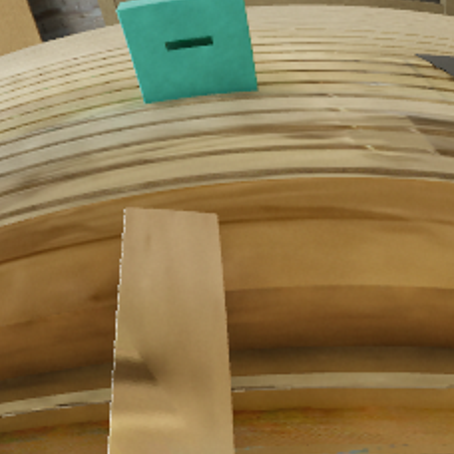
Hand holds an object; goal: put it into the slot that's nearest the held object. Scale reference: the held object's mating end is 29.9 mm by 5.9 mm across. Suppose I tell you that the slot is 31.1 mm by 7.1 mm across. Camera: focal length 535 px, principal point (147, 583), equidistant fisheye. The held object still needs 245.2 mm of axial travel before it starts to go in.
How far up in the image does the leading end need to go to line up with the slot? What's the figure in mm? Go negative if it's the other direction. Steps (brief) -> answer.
Leading end at (170, 215), slot at (189, 43)
Gap along the axis ≈ 245.2 mm
Pushed straight in, it lands at (171, 42)
Its miss has a component of 0.0 px up in the image
Scale that way ≈ 1.24 px/mm
Offset = 0.0 / 1.24 = 0.0 mm
Answer: 0.0

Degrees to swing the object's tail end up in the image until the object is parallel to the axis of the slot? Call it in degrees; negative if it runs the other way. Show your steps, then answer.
Leading end at (170, 215)
50 mm back along its center line: (171, 323)
If it were straight, that would be at (169, 312)
The difference has a component of 11.7 px down in the image
At about 2.55 px/mm, that's 11.7 / 2.55 = 4.6 mm
Its tail end leans asin(4.6 / 50) = 5° that way, so its leading end points up in the image
Answer: 5

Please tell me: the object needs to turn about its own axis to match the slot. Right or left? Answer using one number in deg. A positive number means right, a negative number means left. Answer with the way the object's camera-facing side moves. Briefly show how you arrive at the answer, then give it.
Across its leading end, its midline runs from (125, 214) to (216, 218)
Matched to the slot, that would run from (126, 222) to (216, 210)
So it's rolled about 15° right
Answer: -15

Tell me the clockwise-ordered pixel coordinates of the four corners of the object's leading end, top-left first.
(125, 207), (217, 212), (215, 224), (125, 220)

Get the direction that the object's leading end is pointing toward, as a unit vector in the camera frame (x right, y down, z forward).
[0.02, -0.98, 0.22]
